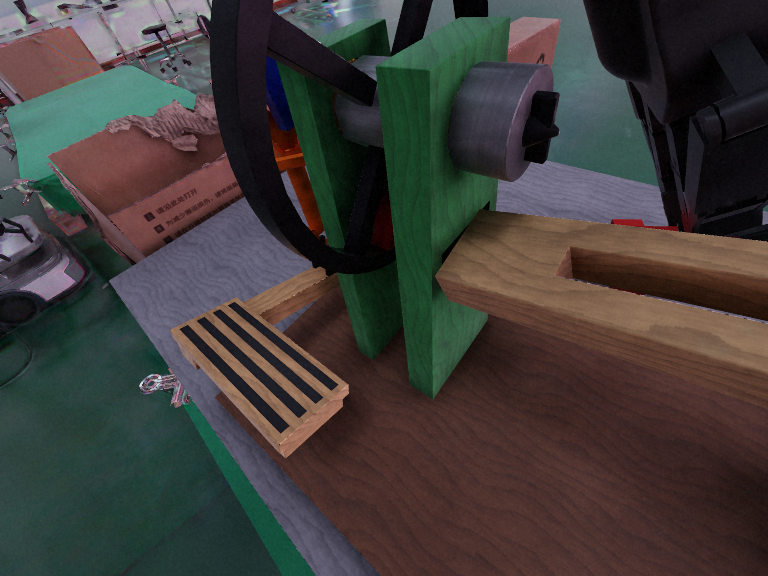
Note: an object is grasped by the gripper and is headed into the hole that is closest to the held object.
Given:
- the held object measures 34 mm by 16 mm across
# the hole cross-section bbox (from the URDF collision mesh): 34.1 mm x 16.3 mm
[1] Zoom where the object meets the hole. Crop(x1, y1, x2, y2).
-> crop(298, 40, 768, 510)
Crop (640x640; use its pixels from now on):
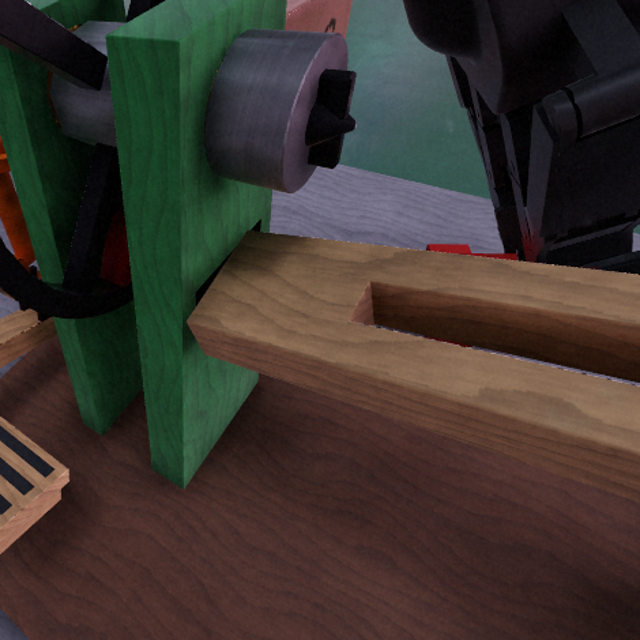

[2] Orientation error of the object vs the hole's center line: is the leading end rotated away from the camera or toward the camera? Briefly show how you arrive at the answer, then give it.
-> If it were straight, the object would be seen about 70° from end-on
It's seen about 60° from end-on
Its rear end leans 70 - 60 = 10° toward the camera, so its leading end points away from the camera
So: Away

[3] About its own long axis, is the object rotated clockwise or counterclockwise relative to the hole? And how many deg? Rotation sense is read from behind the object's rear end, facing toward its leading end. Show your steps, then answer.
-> Across its leading end, its midline runs from (194, 339) to (253, 248)
Matched to the hole, that would run from (190, 330) to (255, 257)
So it's rolled about 12° counterclockwise
So: Counterclockwise, 12°

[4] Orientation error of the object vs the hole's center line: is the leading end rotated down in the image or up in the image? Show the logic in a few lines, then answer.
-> Leading end at (224, 291)
50 mm back along its center line: (431, 337)
If it were straight, that would be at (421, 366)
The difference has a component of 30.3 px up in the image
At about 4.73 px/mm, that's 30.3 / 4.73 = 6.4 mm
Its rear end leans asin(6.4 / 50) = 7° that way, so its leading end points down in the image
So: Down

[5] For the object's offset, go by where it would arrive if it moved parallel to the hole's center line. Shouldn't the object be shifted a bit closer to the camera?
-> No

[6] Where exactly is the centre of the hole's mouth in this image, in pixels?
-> (230, 276)

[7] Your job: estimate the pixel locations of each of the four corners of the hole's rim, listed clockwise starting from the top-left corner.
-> (260, 219), (256, 264), (198, 334), (197, 292)

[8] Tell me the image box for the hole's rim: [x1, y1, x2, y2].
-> [197, 219, 260, 334]

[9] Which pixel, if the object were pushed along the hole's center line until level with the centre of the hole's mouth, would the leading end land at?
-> (218, 289)
